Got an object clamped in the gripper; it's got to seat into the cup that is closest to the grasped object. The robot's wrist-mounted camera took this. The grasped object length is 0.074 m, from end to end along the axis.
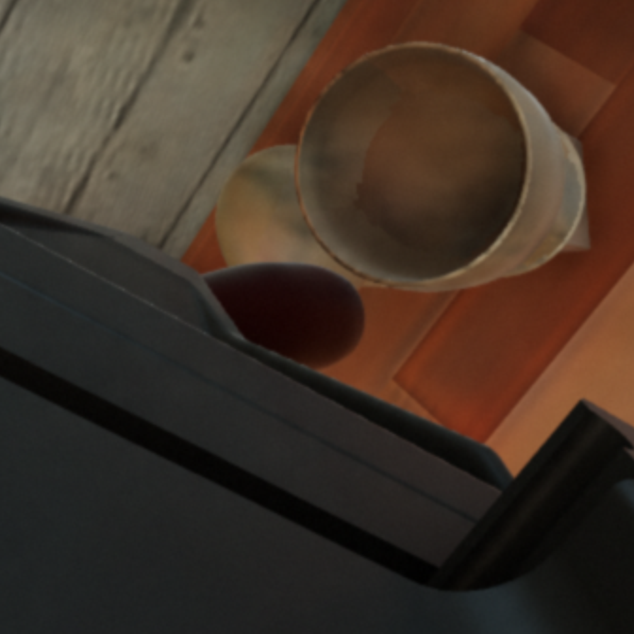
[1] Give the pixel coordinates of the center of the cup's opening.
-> (403, 163)
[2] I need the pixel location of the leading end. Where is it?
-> (323, 316)
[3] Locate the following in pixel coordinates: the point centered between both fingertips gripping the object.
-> (113, 318)
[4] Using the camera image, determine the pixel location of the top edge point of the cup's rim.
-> (415, 47)
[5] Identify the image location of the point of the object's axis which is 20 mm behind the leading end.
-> (266, 318)
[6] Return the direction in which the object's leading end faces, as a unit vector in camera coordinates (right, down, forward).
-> [0.61, 0.12, 0.79]
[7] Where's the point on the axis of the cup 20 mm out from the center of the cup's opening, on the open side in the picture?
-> (359, 149)
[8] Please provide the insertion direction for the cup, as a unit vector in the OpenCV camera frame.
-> [0.59, 0.11, 0.80]
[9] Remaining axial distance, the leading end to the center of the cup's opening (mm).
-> 13.8 mm
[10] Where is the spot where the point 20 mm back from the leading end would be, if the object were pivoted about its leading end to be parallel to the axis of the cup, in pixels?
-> (268, 319)
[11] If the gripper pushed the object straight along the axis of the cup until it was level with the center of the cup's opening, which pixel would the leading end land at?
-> (355, 315)
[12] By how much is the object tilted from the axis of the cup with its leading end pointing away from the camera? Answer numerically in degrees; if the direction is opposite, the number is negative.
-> -0.9
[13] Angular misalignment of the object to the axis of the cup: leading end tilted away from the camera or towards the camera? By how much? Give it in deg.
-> 0.9° towards
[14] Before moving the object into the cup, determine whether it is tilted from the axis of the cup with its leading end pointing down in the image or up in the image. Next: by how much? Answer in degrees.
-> 0.1° down
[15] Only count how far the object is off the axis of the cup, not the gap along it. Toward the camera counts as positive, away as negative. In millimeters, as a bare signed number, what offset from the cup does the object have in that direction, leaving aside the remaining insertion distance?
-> -6.2
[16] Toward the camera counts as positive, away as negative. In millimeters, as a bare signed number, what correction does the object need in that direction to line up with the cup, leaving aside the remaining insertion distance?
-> 6.2
